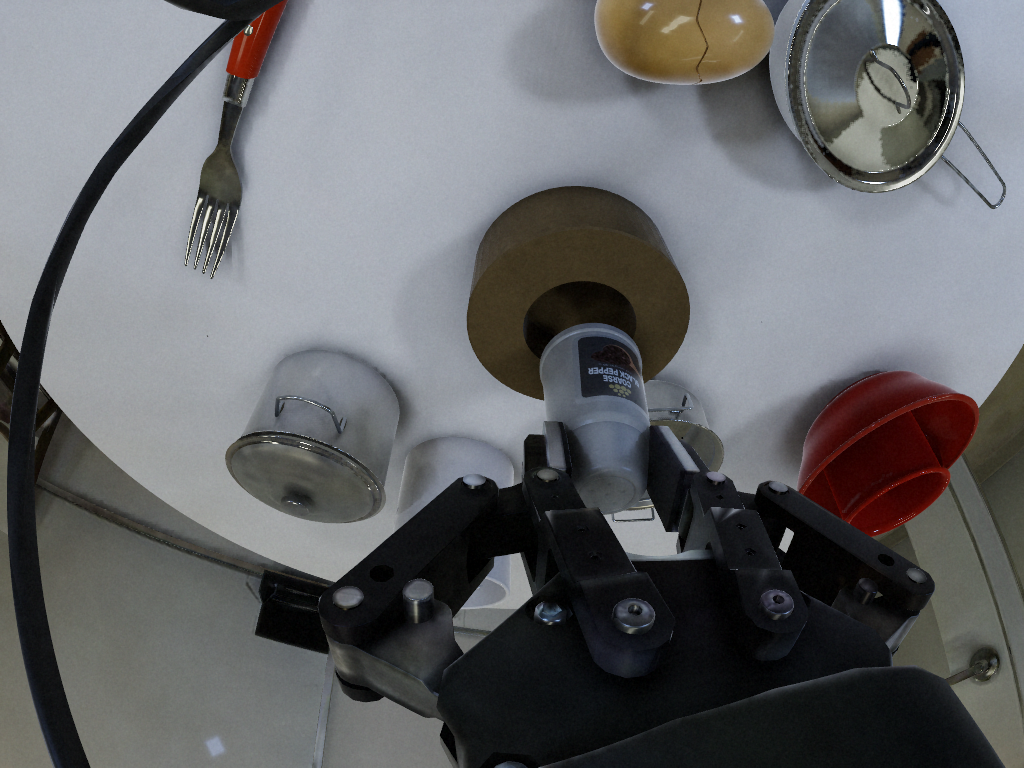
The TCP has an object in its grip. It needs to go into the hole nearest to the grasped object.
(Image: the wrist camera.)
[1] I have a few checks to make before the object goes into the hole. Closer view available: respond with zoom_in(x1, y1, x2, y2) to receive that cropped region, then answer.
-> zoom_in(440, 190, 780, 530)
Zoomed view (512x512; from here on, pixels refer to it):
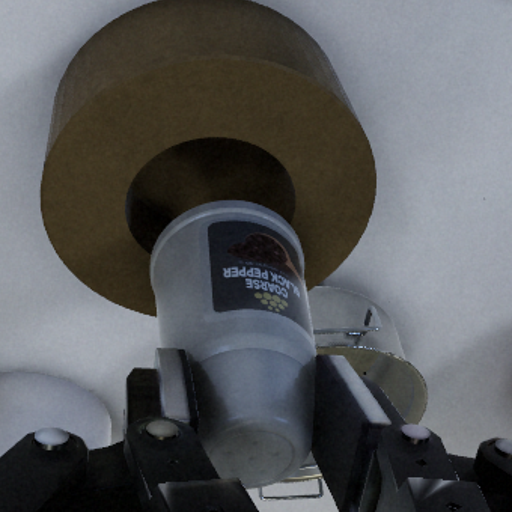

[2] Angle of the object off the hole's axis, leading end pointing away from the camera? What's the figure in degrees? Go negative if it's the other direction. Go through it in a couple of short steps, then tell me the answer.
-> Leading end at (226, 263)
50 mm back along its center line: (242, 387)
If it were straight, that would be at (244, 403)
The difference has a component of 14.6 px toward the camera
At about 2.36 px/mm, that's 14.6 / 2.36 = 6.2 mm
Its tail end leans asin(6.2 / 50) = 7° that way, so its leading end points away from the camera
So: +7

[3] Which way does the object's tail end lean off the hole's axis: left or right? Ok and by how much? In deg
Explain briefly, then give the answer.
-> Leading end at (226, 263)
50 mm back along its center line: (242, 387)
If it were straight, that would be at (244, 403)
The difference has a component of 0.1 px left
At about 4.09 px/mm, that's 0.1 / 4.09 = 0.0 mm
Its tail end leans asin(0.0 / 50) = 0° that way
So: 0 degrees

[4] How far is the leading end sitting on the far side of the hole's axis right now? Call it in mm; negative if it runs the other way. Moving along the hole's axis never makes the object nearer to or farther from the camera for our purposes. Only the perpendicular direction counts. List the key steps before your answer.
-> Leading end at (226, 263), hole at (211, 209)
Gap along the axis ≈ 5.2 mm
Pushed straight in, it lands at (224, 251)
Its miss has a component of 43.5 px away from the camera
Scale that way ≈ 2.58 px/mm
Offset = 43.5 / 2.58 = 16.9 mm
So: +16.9

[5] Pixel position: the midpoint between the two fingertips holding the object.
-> (243, 387)

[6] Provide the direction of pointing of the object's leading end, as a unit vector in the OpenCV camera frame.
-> [0.05, -0.63, 0.78]
